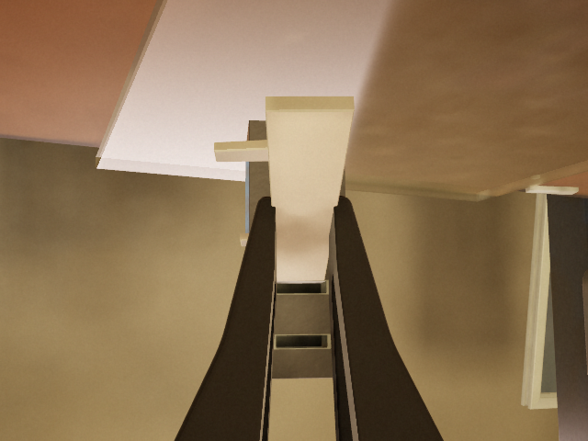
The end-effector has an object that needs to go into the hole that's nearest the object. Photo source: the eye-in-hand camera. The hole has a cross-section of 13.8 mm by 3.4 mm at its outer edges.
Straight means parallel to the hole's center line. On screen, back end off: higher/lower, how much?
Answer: Higher, 13°
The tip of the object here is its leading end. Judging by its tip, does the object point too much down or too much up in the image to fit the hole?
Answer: down
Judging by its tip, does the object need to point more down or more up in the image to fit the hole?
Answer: up
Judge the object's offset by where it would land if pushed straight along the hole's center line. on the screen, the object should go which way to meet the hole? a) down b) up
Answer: a
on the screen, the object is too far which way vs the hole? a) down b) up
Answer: b
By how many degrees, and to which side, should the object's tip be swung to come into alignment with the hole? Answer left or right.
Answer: 6 degrees, left
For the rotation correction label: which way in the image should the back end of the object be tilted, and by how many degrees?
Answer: Right, 6°
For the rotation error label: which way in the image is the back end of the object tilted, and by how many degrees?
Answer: Left, 6°
